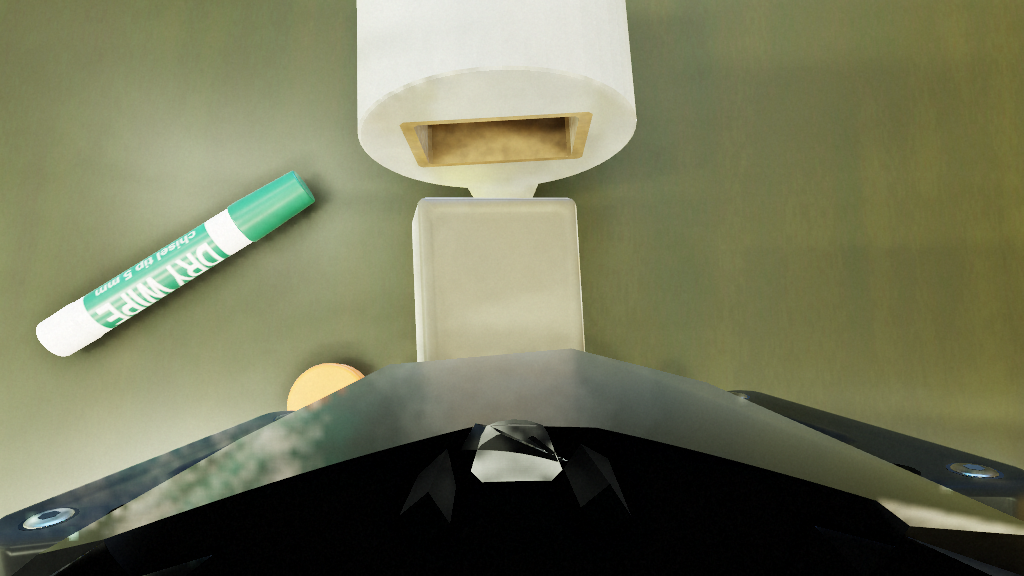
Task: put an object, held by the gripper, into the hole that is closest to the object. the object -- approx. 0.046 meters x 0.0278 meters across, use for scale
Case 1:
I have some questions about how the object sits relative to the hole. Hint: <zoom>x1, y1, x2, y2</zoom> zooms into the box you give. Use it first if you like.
<zoom>270, 0, 660, 390</zoom>
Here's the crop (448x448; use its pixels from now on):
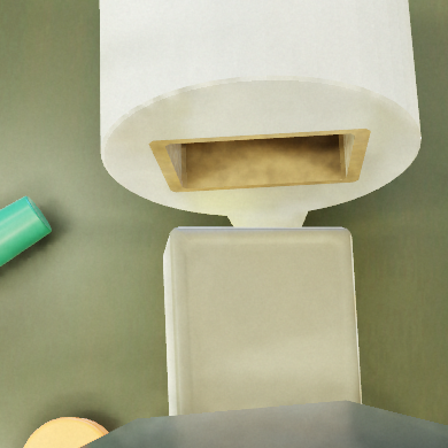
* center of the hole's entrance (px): [262, 163]
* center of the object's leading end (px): [253, 238]
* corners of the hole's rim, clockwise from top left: [164, 144], [355, 133], [346, 179], [182, 189]
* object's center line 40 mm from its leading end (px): [260, 389]
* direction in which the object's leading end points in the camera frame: [-0.05, -1.00, 0.07]
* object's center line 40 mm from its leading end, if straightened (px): [260, 388]
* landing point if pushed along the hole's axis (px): [249, 168]
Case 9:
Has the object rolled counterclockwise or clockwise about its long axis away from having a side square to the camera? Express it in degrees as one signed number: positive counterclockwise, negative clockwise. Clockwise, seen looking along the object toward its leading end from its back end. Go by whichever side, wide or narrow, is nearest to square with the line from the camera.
-12
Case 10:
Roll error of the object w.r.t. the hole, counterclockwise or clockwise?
clockwise
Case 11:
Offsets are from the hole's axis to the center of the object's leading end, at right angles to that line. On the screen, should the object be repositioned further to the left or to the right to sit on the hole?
It should be repositioned further to the right.
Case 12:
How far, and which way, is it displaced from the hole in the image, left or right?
3.4 mm left
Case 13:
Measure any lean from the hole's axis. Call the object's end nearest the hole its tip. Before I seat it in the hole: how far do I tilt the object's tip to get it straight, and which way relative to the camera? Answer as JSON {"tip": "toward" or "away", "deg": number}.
{"tip": "away", "deg": 6}
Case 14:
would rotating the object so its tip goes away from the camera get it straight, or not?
yes
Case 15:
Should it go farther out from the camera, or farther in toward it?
Farther in toward the camera, 2.7 mm.
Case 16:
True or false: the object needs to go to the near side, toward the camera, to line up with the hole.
True
